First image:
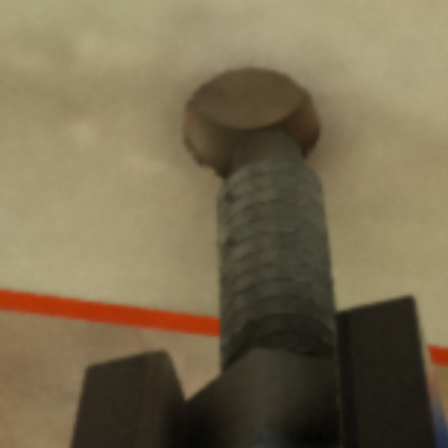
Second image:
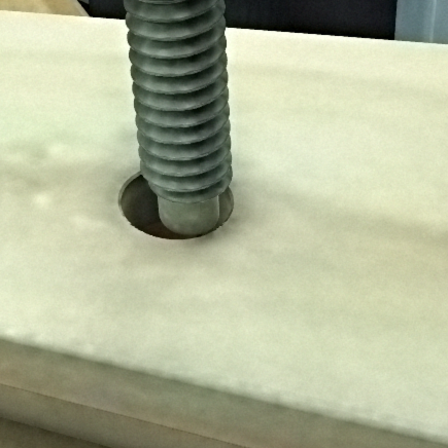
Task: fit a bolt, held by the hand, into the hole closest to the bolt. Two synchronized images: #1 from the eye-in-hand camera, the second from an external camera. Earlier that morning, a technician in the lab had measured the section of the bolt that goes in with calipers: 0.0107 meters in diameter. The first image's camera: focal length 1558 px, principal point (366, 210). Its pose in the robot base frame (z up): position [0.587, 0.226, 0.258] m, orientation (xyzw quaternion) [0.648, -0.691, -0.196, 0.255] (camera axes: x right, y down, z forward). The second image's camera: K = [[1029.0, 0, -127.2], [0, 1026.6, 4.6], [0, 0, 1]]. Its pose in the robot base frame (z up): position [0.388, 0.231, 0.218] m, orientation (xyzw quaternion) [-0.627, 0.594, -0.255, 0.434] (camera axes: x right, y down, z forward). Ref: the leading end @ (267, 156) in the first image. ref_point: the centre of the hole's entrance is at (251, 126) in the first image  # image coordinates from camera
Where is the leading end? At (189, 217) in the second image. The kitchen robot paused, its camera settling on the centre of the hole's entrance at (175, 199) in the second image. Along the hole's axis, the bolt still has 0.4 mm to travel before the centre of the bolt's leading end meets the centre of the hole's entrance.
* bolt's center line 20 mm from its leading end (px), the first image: (275, 274)
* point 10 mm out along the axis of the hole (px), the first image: (255, 182)
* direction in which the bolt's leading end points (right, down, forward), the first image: [-0.09, -0.59, 0.80]
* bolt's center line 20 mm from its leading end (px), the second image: (180, 91)
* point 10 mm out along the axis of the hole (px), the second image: (171, 140)
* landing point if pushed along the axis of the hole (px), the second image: (189, 219)
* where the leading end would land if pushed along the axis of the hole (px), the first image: (267, 154)
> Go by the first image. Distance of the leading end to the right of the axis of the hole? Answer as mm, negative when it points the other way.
2
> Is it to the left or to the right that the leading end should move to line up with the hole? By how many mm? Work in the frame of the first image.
left, 2 mm
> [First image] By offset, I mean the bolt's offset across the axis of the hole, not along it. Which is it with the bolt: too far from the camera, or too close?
Too far from the camera, 4 mm.
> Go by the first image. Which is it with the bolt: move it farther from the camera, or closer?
Move it closer to the camera, 4 mm.
